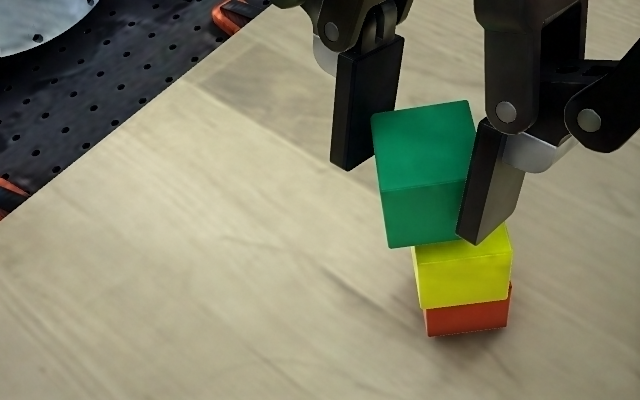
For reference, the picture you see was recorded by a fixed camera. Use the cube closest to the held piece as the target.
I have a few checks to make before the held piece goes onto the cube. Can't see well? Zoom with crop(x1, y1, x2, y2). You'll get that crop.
crop(250, 50, 550, 350)
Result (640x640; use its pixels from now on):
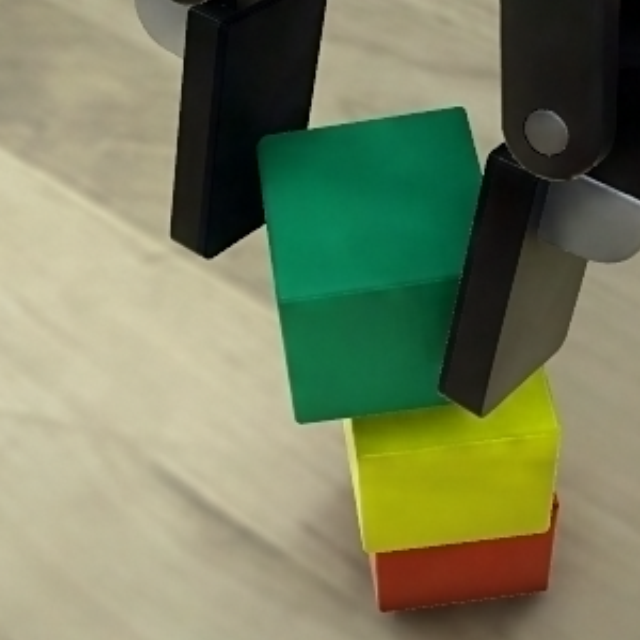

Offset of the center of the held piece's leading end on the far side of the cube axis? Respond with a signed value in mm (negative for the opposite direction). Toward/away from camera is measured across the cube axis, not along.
3

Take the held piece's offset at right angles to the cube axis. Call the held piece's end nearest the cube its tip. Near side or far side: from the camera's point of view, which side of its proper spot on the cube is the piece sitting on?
Far side

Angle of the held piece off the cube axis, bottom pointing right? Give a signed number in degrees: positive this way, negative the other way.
1

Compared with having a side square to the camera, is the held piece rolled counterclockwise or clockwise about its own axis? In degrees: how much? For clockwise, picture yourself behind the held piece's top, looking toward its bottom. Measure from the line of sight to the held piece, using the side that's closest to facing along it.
5° counterclockwise

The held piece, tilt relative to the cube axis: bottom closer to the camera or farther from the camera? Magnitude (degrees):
0°
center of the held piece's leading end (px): (382, 330)
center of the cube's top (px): (440, 358)
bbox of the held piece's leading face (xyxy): [274, 239, 502, 427]
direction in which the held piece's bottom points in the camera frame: [0.16, 0.59, 0.79]
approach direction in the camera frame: [0.15, 0.60, 0.79]

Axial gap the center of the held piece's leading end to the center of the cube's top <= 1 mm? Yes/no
no
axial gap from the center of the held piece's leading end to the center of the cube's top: 3 mm
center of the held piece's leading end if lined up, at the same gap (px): (440, 346)
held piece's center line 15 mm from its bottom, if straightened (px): (379, 266)
